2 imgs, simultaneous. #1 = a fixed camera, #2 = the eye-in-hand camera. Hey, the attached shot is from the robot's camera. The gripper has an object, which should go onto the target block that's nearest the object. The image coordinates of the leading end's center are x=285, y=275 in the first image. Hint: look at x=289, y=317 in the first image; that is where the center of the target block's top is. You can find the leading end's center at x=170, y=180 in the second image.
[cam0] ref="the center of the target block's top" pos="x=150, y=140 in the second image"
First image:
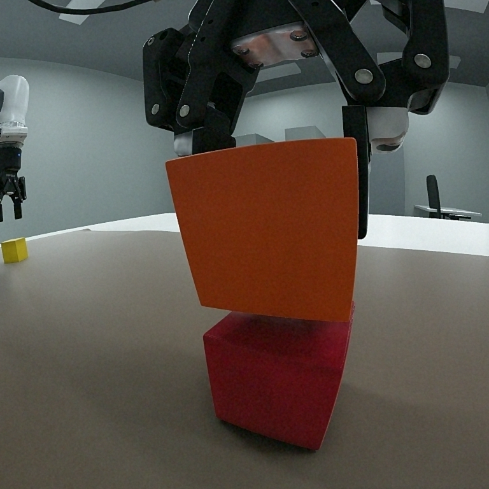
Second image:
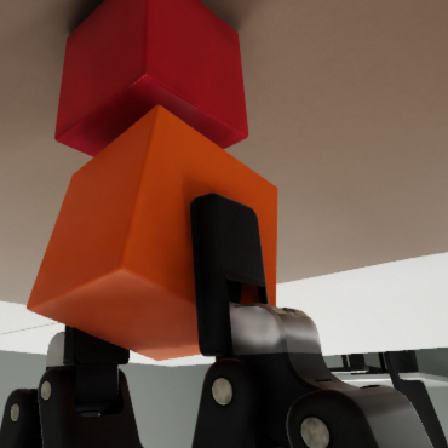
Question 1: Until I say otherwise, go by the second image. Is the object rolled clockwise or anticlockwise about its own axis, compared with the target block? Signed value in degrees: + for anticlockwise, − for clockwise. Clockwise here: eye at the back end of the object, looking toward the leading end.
+6
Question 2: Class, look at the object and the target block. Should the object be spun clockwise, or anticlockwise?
clockwise
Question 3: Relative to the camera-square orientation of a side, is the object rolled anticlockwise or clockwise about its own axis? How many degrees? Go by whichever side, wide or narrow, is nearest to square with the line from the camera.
33° clockwise
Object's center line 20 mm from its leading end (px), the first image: x=281, y=226
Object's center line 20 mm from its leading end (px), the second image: x=160, y=232
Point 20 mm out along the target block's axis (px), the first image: x=291, y=267
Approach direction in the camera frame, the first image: [0.04, 0.98, 0.20]
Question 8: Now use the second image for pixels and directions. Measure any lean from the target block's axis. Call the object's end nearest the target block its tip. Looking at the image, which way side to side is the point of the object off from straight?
Right
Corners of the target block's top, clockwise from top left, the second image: x=51, y=141, x=145, y=72, x=251, y=138, x=154, y=184
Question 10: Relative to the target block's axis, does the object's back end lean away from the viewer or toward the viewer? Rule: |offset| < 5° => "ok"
Toward
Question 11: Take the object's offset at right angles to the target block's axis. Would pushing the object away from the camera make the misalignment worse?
Yes
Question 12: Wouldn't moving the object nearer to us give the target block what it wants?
Yes
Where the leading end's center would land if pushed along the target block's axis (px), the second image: x=170, y=141
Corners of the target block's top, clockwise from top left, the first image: x=199, y=334, x=258, y=286, x=356, y=299, x=344, y=369
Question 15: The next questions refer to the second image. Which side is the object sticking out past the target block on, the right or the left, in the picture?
right
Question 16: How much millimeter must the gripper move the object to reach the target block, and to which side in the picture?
6.7 mm to the left
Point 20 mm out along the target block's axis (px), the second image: x=150, y=192
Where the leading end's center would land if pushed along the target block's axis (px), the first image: x=285, y=309
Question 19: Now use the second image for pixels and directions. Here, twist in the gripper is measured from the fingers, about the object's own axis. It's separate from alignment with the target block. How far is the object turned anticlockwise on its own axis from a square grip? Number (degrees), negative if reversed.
+8
